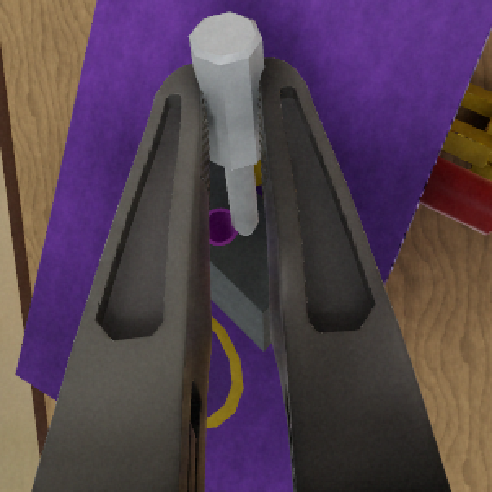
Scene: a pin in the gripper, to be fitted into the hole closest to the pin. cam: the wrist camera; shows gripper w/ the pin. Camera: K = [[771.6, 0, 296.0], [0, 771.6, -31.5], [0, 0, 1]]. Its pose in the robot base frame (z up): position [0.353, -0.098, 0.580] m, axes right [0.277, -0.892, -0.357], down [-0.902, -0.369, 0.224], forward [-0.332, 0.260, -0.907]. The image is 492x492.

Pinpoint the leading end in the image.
(246,230)
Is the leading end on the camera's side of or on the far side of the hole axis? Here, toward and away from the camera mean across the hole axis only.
camera's side
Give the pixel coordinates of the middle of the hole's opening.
(219,226)
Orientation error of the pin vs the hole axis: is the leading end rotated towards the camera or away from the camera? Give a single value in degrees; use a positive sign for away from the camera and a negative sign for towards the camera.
-11.6
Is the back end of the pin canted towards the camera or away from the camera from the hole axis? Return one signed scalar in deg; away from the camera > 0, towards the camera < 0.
11.6
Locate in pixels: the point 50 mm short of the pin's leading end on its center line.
(230,83)
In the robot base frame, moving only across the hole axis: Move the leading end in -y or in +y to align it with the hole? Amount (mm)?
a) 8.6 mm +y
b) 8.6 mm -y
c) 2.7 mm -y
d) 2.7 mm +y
a
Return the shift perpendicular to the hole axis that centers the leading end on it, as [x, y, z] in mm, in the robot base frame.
[1.0, 8.6, -1.4]
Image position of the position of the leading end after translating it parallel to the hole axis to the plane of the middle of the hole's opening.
(247,249)
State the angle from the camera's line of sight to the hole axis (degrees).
20.1 degrees
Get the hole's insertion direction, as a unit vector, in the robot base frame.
[-0.83, 0.00, -0.56]
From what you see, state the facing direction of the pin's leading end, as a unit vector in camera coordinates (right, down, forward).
[0.02, 0.76, 0.65]
